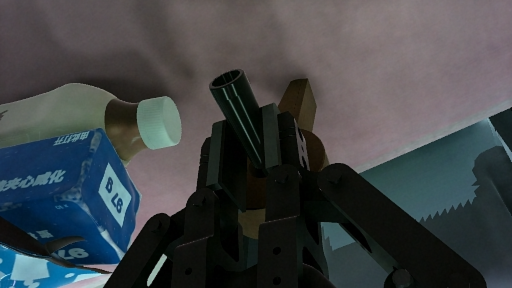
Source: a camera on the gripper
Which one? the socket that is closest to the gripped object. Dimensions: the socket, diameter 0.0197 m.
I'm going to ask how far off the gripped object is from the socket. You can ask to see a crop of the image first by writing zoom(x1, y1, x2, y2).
zoom(180, 70, 380, 270)
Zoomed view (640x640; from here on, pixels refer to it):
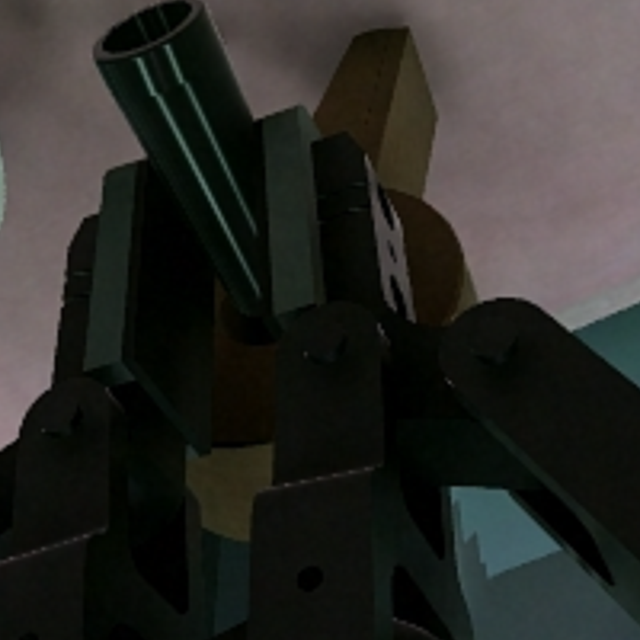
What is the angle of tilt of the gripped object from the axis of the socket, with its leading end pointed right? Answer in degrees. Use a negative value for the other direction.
2
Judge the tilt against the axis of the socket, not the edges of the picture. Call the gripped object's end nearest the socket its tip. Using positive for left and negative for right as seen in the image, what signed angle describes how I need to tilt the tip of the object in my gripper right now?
2°
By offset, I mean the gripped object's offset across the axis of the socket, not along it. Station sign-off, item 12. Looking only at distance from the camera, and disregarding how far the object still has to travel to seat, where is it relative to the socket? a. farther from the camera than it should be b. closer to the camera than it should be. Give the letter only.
b
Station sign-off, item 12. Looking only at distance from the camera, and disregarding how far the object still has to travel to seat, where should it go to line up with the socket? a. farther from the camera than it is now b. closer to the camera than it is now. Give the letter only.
a
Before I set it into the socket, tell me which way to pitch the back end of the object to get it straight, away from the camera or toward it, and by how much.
Toward the camera by 6°
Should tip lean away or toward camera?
away
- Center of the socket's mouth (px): (277, 300)
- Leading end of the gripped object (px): (274, 288)
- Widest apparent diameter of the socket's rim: 125 px
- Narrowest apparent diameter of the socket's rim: 76 px
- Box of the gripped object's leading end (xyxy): [233, 260, 316, 317]
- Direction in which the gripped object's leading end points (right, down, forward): [0.39, 0.79, 0.48]
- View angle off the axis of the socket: 53°
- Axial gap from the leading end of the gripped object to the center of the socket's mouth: 0.0127 m
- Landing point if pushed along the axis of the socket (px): (302, 350)
